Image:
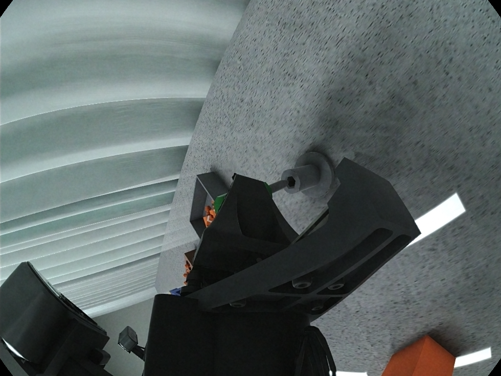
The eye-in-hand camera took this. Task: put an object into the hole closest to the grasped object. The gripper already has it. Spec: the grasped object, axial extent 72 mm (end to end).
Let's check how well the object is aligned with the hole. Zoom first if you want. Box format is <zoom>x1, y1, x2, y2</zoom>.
<zoom>230, 130, 330, 230</zoom>
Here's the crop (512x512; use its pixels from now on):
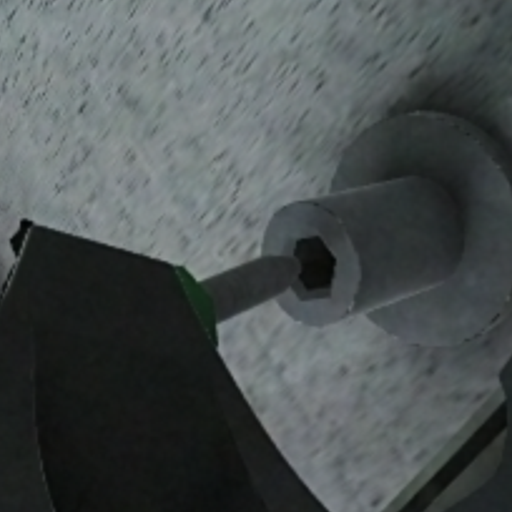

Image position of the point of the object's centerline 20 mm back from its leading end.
(223, 296)

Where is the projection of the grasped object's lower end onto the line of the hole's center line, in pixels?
(287, 271)

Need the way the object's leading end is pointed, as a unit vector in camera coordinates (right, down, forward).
[0.68, -0.26, 0.69]

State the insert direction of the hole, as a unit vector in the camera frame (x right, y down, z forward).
[0.76, -0.21, 0.61]

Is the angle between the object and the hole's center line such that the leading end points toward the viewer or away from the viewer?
Away

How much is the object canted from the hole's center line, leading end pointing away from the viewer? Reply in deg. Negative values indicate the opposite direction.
6

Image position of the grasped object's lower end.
(294, 265)

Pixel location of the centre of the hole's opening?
(308, 264)

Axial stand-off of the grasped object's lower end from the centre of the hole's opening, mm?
5 mm

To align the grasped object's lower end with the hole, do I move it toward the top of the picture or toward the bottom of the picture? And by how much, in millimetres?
Down, 1 mm

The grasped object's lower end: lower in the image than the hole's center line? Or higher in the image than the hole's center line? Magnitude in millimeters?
Higher, 1 mm

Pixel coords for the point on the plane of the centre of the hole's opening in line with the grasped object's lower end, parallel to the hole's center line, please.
(315, 259)
